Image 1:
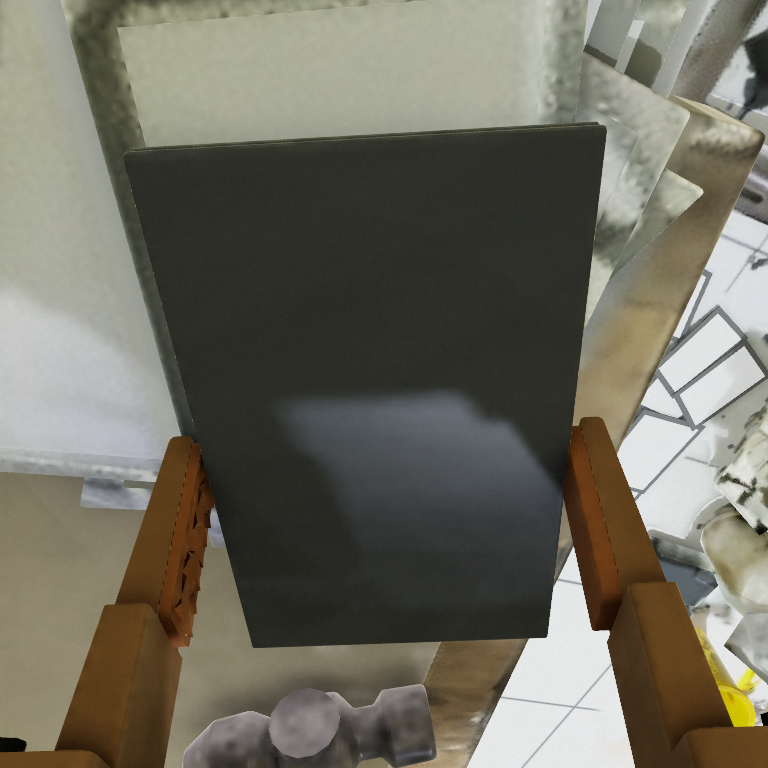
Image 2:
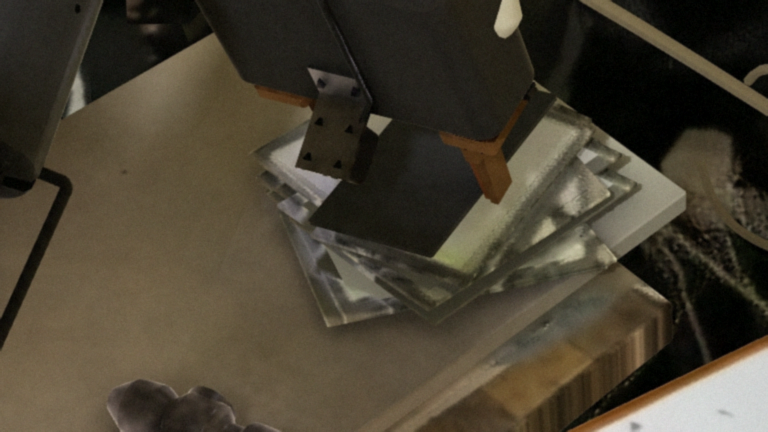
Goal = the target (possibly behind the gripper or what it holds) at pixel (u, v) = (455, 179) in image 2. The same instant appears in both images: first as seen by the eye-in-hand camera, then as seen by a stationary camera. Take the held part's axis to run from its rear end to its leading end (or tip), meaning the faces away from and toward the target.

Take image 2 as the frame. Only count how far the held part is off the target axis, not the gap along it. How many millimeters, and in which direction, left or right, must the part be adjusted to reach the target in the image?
8.6 mm, right

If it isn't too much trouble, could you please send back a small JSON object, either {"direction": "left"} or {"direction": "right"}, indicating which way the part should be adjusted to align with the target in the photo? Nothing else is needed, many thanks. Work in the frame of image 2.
{"direction": "right"}

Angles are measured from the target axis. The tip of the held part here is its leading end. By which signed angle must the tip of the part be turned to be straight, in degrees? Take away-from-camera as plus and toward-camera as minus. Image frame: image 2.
+3°

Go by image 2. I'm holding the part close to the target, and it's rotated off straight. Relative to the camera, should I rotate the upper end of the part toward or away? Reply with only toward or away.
toward

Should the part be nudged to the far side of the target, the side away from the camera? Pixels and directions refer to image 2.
Yes

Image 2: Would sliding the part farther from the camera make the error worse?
No

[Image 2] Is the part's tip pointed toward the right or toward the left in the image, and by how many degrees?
Toward the right, 7°

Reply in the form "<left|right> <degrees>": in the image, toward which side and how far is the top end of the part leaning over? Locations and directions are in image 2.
left 7
